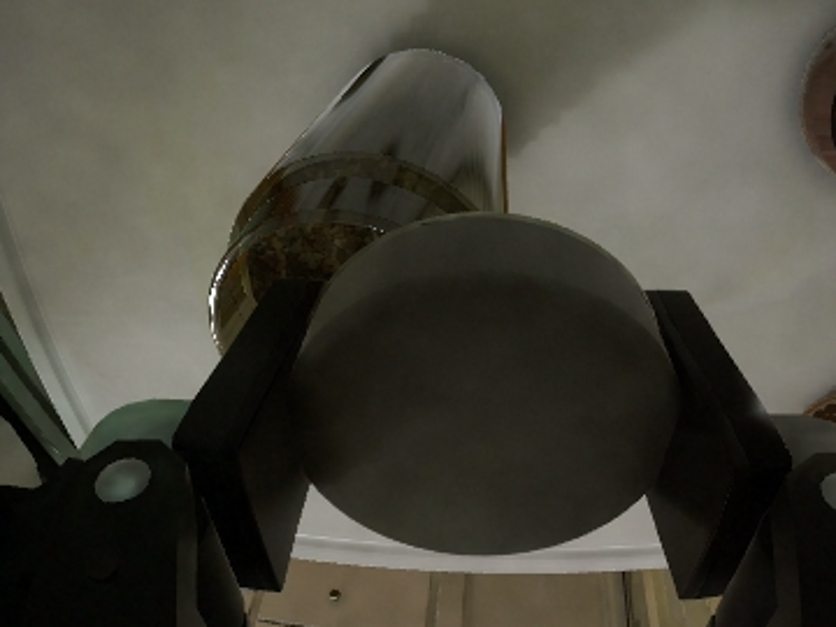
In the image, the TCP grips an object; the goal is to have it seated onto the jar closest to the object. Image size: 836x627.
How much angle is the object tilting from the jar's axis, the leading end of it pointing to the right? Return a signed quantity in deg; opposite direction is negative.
-1
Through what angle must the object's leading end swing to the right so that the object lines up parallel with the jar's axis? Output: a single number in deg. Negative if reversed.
+1
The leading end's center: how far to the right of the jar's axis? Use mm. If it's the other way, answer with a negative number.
+18.1
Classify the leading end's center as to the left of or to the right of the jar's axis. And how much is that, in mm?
18.1 mm right
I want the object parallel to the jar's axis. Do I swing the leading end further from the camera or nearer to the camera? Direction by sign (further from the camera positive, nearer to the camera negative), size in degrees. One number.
-2
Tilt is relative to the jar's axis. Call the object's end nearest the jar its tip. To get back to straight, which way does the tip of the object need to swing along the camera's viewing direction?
Toward the camera
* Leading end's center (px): [483, 373]
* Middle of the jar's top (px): [345, 344]
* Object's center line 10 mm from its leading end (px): [483, 428]
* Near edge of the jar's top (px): [358, 211]
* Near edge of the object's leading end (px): [525, 213]
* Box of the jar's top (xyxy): [207, 211, 493, 443]
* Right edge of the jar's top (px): [492, 371]
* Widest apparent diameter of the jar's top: 295 px
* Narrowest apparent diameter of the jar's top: 224 px
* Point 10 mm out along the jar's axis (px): [328, 397]
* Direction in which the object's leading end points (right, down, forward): [-0.02, -0.47, 0.88]
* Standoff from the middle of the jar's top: 2.5 mm
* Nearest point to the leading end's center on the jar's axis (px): [341, 356]
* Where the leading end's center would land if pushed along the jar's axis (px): [483, 360]
